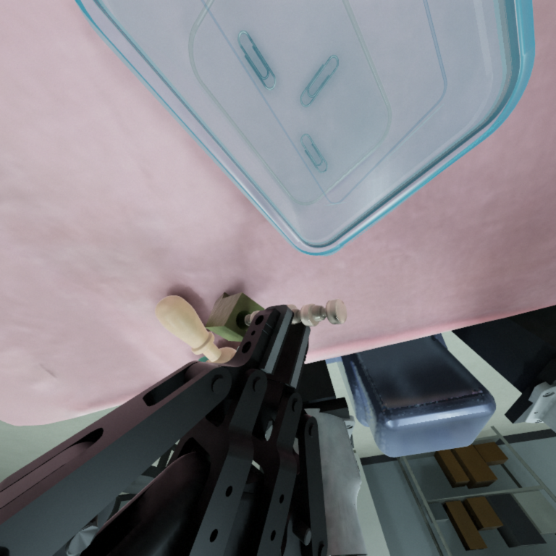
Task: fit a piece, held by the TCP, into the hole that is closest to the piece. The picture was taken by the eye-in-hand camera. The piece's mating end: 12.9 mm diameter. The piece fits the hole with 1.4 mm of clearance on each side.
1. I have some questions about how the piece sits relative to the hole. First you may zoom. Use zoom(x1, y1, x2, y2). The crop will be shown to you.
zoom(210, 280, 310, 380)
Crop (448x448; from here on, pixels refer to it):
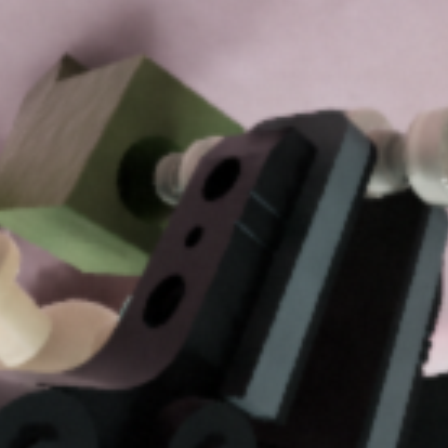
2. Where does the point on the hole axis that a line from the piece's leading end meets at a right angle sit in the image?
[163, 178]
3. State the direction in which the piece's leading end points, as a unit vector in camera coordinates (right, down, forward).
[-0.70, 0.21, 0.68]
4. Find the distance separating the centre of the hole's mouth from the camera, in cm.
15.4 cm
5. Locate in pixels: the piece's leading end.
[171, 179]
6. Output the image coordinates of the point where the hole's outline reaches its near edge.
[117, 183]
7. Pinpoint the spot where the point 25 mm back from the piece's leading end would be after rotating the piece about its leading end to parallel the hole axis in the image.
[255, 170]
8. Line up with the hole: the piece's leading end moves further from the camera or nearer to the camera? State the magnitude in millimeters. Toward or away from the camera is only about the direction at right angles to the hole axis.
1.8 mm nearer
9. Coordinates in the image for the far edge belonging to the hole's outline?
[191, 175]
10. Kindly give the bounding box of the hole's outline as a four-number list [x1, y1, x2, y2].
[117, 135, 191, 223]
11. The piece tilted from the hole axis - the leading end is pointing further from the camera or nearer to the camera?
Nearer
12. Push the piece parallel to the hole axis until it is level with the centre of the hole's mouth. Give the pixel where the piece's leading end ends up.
[164, 180]
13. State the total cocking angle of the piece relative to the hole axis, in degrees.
3
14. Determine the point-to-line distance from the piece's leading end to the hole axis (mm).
1.8
